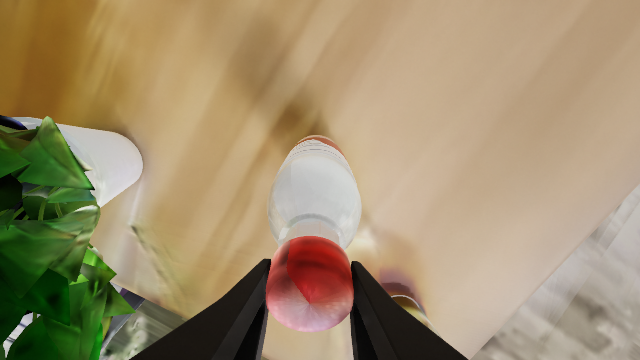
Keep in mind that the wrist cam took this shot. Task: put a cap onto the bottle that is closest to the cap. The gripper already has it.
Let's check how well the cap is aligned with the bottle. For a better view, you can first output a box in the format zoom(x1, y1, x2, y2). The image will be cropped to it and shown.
zoom(250, 230, 360, 340)
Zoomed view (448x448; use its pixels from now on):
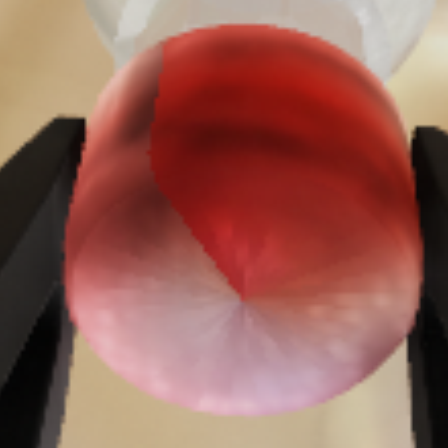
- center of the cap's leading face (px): (248, 158)
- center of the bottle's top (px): (247, 131)
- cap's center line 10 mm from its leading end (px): (246, 235)
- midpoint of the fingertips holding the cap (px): (248, 173)
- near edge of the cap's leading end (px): (255, 22)
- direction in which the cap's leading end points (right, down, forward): [-0.01, -0.42, 0.91]
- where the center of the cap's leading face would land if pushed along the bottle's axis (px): (249, 129)
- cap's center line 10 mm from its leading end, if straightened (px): (245, 220)
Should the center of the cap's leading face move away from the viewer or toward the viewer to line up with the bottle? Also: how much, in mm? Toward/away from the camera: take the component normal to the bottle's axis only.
away, 0.2 mm
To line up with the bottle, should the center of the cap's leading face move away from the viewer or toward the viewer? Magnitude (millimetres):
away, 0.2 mm
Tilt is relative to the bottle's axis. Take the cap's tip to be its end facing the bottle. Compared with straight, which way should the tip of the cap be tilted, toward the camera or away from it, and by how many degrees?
Away from the camera, 10.0°
